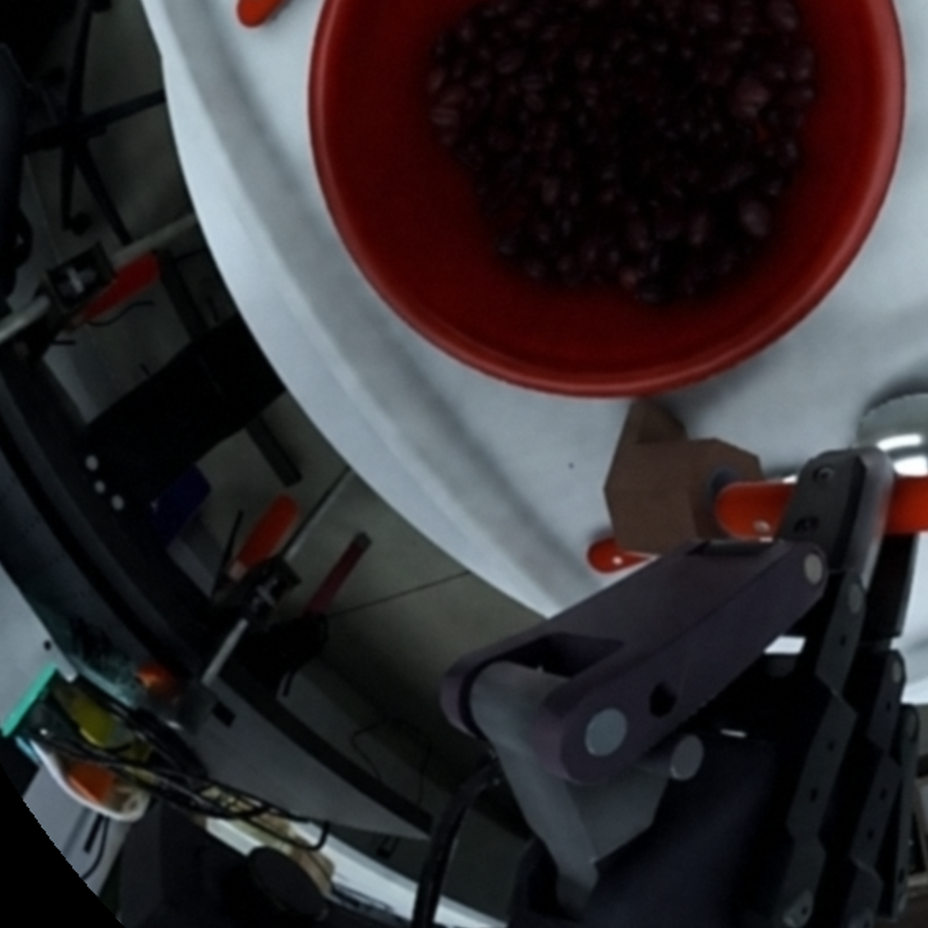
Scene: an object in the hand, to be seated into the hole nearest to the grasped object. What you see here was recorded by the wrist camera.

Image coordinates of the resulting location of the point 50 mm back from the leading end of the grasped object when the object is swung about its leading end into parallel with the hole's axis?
[877, 506]

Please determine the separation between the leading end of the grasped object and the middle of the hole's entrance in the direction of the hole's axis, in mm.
3 mm

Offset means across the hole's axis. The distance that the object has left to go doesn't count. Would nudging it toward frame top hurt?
No

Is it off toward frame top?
No

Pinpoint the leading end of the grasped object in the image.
[720, 511]

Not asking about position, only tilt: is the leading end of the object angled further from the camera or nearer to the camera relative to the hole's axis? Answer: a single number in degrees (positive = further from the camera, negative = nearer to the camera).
-4

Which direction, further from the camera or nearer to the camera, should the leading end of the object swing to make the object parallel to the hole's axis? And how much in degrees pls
further, 4°

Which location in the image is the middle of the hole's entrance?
[732, 504]

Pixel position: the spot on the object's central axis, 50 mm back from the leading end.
[883, 506]

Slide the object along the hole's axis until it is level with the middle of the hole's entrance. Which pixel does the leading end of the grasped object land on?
[713, 511]

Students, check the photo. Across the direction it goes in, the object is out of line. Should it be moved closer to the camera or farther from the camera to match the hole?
Farther

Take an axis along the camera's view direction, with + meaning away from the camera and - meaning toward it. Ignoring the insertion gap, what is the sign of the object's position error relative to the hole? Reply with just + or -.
-
